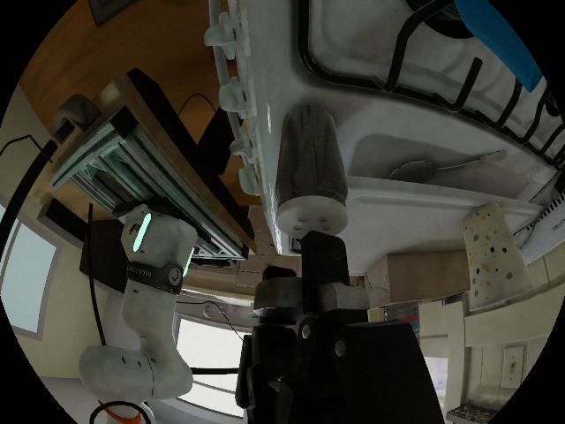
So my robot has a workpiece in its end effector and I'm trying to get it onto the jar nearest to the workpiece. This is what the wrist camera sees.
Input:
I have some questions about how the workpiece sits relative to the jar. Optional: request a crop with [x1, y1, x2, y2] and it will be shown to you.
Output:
[190, 180, 380, 370]
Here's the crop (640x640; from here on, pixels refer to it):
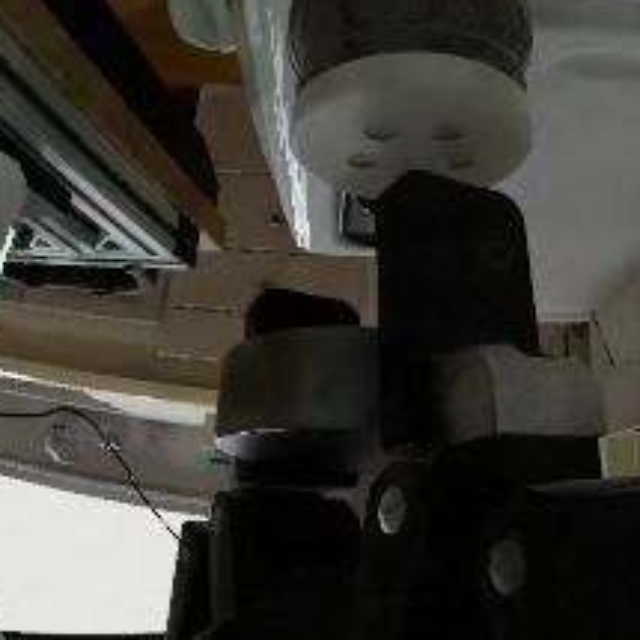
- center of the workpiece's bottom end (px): [362, 370]
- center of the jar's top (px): [411, 154]
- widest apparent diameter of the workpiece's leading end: 279 px
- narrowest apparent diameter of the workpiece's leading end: 79 px
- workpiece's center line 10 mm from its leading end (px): [359, 432]
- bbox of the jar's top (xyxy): [288, 85, 535, 204]
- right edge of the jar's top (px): [533, 154]
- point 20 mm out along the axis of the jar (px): [411, 275]
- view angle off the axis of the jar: 62°
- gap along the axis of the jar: 3.21 cm
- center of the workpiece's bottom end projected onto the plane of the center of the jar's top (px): [369, 187]
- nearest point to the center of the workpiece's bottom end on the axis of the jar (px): [410, 356]
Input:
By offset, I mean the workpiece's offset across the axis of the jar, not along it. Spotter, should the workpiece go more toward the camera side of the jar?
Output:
Yes
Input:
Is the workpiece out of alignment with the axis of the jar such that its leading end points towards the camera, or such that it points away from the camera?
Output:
away
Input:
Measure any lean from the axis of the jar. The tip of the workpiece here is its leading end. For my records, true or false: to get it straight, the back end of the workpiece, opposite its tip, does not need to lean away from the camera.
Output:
False
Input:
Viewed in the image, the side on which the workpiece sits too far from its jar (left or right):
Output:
Left
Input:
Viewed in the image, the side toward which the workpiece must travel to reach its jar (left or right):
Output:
Right
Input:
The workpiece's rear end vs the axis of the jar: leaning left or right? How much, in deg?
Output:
right, 1°
